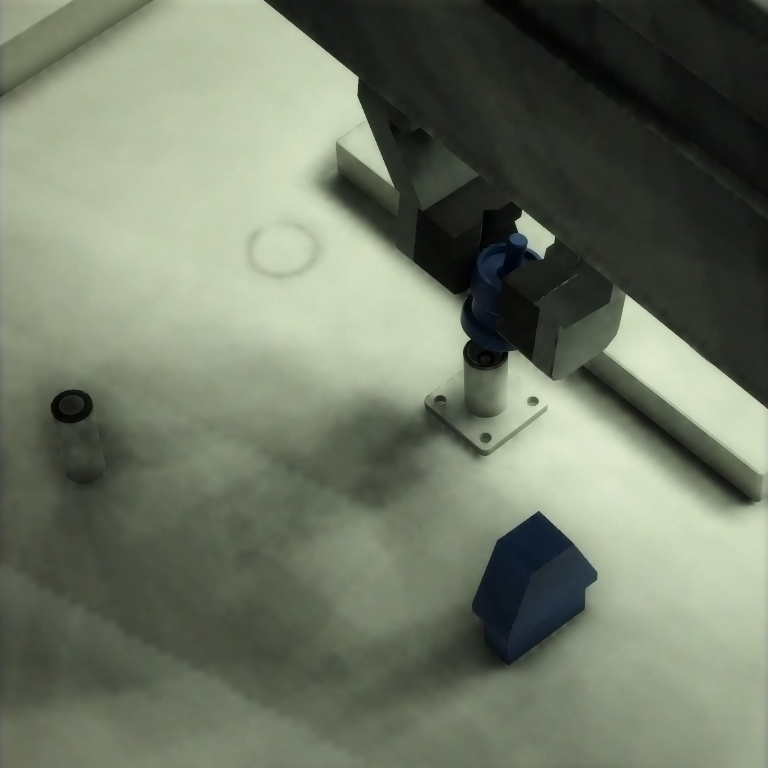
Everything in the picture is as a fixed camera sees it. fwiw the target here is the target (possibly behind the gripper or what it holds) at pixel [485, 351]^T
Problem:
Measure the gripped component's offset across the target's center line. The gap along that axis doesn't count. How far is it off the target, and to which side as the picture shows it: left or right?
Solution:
2.5 mm to the right

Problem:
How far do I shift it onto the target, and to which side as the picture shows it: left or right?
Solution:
2.5 mm to the left

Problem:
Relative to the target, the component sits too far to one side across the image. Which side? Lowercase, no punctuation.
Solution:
right

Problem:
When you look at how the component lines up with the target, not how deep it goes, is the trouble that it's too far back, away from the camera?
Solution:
Yes

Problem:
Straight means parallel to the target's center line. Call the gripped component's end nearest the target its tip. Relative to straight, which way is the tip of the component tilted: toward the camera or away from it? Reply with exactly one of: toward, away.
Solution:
toward

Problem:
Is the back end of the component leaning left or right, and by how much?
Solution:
Right, 9°

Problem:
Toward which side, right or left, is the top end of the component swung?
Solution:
right

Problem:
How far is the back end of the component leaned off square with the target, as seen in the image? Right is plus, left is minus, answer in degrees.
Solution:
9°
